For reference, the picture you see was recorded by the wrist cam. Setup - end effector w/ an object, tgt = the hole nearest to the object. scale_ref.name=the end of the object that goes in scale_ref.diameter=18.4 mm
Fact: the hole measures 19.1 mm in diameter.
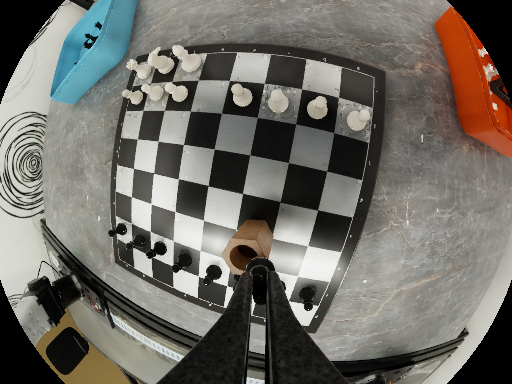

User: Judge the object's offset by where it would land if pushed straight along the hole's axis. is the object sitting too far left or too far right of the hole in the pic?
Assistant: too far right
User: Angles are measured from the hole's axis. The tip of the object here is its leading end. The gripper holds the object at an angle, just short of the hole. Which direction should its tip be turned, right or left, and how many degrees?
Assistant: Right, 7 degrees
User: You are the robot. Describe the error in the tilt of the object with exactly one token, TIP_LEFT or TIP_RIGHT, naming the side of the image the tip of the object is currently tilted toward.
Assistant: TIP_LEFT
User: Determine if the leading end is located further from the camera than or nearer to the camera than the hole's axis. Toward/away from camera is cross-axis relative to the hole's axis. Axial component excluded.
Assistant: Further
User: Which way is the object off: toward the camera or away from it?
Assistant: Away from the camera, 2 mm.
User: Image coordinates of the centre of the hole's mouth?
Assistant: (243, 258)
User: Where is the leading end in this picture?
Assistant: (260, 268)
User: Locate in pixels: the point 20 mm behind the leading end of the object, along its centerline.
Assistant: (259, 286)
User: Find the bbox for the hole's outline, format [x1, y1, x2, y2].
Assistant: [229, 244, 258, 270]
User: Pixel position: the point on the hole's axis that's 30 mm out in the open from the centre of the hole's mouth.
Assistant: (230, 284)
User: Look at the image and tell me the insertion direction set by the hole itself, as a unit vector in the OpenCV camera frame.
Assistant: [0.17, -0.13, 0.98]
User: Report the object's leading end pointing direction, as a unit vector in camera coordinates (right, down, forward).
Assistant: [0.04, -0.14, 0.99]
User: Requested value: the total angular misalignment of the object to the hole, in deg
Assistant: 8
